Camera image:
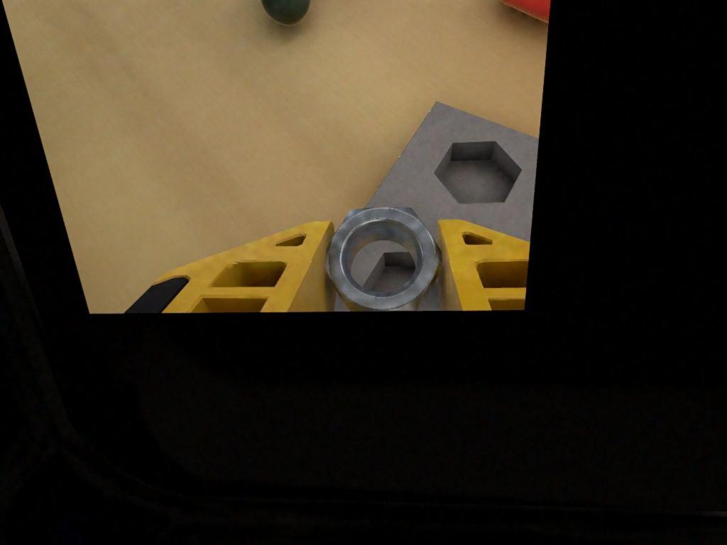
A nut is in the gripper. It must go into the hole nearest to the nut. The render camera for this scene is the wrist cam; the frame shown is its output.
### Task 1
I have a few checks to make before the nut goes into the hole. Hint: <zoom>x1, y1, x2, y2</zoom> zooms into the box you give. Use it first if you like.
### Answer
<zoom>240, 180, 490, 430</zoom>
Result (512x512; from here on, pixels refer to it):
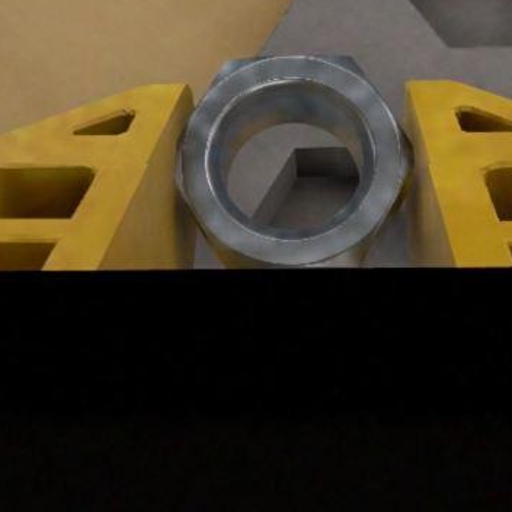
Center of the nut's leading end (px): [293, 190]
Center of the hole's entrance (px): [345, 222]
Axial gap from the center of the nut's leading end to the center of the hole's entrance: 29.2 mm
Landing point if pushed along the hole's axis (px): [302, 285]
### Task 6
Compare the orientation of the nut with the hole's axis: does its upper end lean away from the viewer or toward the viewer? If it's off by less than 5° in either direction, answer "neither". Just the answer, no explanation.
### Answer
Toward
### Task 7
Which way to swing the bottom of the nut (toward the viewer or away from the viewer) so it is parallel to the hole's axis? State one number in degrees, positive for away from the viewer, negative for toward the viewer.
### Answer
-9.6
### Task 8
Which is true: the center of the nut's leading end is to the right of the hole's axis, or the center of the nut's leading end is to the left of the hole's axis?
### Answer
Left
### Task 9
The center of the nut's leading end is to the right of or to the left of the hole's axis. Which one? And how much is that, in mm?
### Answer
6.2 mm left
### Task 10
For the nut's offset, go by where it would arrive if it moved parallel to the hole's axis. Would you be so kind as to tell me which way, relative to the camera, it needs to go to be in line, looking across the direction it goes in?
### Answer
Away from the camera
